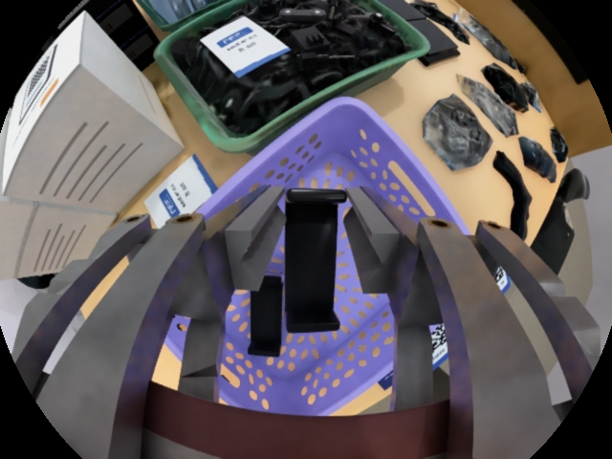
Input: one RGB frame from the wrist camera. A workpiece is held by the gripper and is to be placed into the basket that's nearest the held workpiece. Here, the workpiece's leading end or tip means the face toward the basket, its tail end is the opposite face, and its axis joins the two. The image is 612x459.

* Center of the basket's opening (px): [314, 292]
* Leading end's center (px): [309, 257]
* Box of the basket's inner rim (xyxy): [133, 96, 481, 435]
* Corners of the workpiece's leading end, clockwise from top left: [285, 190], [336, 192], [331, 314], [284, 316]
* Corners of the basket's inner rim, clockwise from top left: [133, 295], [349, 96], [481, 263], [281, 435]
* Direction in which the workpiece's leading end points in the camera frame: [-0.12, -0.09, 0.99]
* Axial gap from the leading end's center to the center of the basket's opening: 7.7 mm
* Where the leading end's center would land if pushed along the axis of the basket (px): [309, 256]
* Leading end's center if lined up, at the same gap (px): [315, 295]

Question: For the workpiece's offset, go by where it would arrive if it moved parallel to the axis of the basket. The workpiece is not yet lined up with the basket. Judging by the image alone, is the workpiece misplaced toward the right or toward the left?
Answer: Toward the left

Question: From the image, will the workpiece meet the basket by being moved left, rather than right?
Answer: No

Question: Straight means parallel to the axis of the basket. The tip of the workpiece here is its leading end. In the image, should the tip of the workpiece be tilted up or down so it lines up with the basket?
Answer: down

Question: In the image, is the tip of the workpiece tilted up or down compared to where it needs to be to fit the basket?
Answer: up

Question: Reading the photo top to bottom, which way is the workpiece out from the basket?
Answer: Toward the top

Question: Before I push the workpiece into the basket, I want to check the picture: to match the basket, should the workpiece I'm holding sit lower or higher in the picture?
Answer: lower

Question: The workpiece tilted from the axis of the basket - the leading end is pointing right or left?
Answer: Left
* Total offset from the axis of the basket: 23.6 mm
